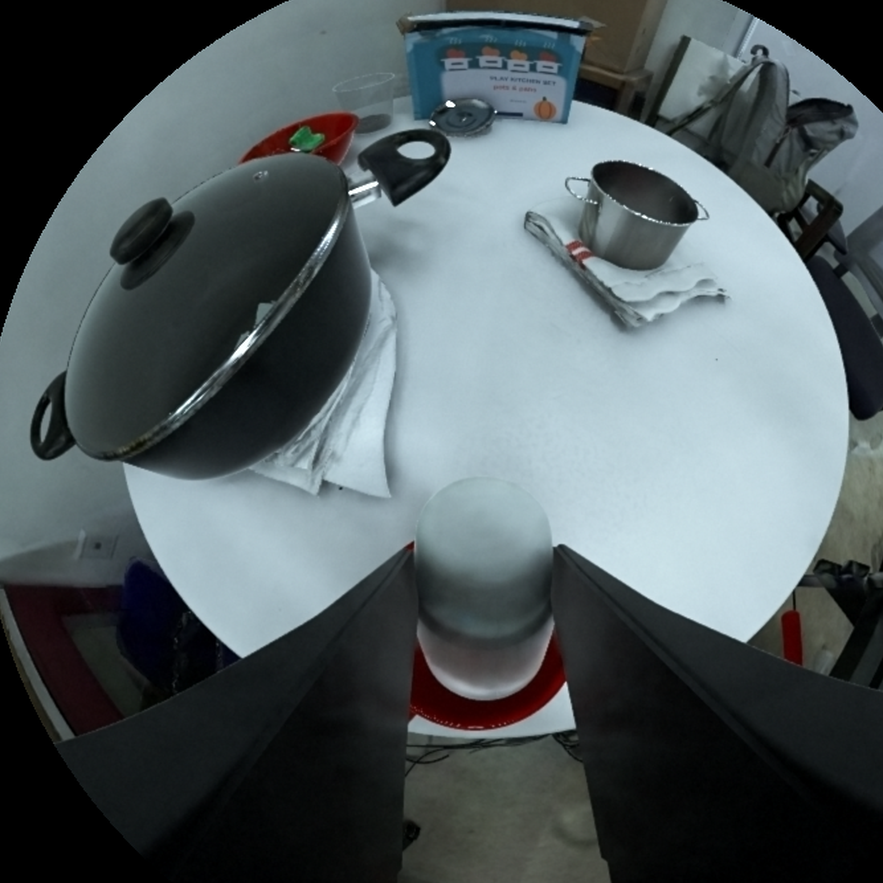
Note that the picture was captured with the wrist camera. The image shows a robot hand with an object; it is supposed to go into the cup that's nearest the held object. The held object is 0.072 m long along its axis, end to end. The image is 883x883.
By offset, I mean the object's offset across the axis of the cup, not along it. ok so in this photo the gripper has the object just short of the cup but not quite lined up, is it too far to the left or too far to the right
too far to the right
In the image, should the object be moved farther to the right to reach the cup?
No
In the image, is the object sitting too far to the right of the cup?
Yes
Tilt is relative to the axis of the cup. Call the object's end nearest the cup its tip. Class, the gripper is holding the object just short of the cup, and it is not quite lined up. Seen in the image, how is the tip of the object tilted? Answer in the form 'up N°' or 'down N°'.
down 28°
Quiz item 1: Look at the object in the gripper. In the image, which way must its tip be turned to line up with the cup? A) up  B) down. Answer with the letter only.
A
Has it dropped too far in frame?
No
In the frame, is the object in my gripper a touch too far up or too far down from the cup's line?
up
